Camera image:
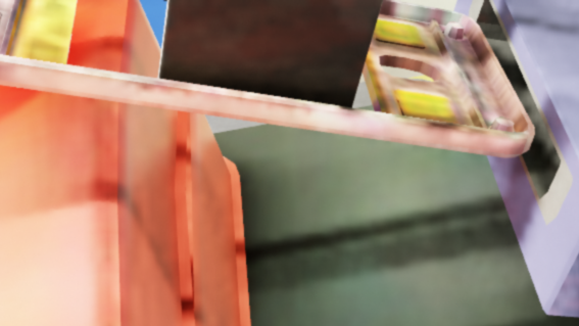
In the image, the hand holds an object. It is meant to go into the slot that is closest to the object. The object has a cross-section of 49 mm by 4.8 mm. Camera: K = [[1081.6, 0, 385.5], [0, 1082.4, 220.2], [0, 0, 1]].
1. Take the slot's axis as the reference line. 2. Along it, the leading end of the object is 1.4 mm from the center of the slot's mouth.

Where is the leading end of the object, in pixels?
(501, 82)

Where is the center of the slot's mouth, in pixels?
(511, 89)

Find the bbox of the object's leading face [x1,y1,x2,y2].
[471, 19, 539, 154]

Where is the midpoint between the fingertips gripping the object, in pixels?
(250, 48)

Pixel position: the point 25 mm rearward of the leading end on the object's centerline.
(368, 60)

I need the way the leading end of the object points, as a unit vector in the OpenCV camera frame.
[0.95, 0.12, 0.28]

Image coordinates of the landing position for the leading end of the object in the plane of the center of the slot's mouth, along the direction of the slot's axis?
(508, 83)

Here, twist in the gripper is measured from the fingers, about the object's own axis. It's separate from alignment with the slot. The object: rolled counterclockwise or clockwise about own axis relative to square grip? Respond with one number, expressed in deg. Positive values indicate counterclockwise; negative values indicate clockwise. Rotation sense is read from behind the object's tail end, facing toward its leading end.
7

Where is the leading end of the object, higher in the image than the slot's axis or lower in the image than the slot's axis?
Higher

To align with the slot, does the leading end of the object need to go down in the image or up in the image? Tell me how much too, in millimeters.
1.0 mm down

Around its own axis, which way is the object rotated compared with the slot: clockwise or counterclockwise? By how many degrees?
6° counterclockwise

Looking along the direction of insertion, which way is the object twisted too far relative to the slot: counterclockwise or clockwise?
counterclockwise

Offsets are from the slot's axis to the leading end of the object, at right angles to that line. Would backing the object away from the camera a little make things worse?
Yes

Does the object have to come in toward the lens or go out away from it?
in

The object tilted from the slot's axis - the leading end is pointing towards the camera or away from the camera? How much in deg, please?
1° towards

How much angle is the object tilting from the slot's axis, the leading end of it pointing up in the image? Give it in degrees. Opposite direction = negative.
-1
